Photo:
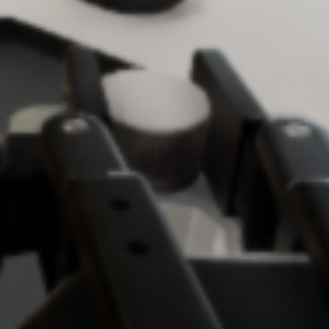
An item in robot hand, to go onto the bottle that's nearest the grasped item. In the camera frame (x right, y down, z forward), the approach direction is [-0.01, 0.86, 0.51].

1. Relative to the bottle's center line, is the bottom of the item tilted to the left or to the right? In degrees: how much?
Left, 1°
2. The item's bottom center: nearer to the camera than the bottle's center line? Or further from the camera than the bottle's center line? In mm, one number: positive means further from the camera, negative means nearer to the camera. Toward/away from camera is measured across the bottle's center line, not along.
12
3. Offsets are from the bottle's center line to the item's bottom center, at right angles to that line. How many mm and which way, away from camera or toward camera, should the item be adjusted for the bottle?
12 mm toward the camera.
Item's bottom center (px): [142, 157]
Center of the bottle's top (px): [178, 235]
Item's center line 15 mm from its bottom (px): [150, 102]
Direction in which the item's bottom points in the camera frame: [-0.03, 0.86, 0.51]
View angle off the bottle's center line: 48°
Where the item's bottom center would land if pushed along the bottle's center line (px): [137, 192]
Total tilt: 1°
